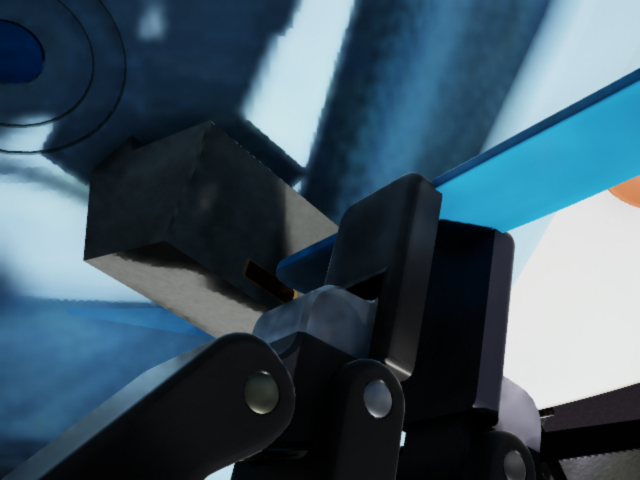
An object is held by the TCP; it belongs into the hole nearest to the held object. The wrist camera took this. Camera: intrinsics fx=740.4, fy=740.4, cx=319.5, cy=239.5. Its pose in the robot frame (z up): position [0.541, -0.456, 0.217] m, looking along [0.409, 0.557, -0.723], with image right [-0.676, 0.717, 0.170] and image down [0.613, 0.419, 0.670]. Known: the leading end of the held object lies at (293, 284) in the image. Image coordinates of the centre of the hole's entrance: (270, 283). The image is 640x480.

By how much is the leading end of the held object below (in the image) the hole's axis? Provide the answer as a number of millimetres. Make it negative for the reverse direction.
1.1
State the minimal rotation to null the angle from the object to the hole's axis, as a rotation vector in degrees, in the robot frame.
[-7, 4, -12]
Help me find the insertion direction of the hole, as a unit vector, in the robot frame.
[0.86, -0.10, -0.50]
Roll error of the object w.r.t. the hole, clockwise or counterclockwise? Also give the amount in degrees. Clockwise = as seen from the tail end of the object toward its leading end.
Clockwise, 1 degree
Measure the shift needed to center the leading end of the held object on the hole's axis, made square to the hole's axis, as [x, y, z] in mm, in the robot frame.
[-1.4, 4.1, -3.3]
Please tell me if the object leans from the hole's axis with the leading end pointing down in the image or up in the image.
Down
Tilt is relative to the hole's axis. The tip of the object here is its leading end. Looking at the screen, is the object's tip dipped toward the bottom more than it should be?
Yes
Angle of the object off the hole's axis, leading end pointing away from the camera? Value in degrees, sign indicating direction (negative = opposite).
11
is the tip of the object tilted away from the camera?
yes
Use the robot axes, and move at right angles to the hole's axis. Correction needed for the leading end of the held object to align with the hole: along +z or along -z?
-z
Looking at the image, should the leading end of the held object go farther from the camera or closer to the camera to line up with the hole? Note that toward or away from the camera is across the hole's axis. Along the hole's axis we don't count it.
Farther
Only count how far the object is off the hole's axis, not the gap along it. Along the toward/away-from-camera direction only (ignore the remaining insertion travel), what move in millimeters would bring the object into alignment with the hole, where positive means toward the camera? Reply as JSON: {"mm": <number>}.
{"mm": -5.3}
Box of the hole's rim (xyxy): [244, 259, 295, 306]
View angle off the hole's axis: 45 degrees
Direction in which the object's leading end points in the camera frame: [-0.57, 0.31, 0.76]
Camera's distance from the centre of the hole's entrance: 18.8 cm
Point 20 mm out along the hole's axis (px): (330, 274)
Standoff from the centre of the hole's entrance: 12.9 mm
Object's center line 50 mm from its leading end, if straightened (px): (481, 255)
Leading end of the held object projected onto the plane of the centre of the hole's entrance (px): (256, 290)
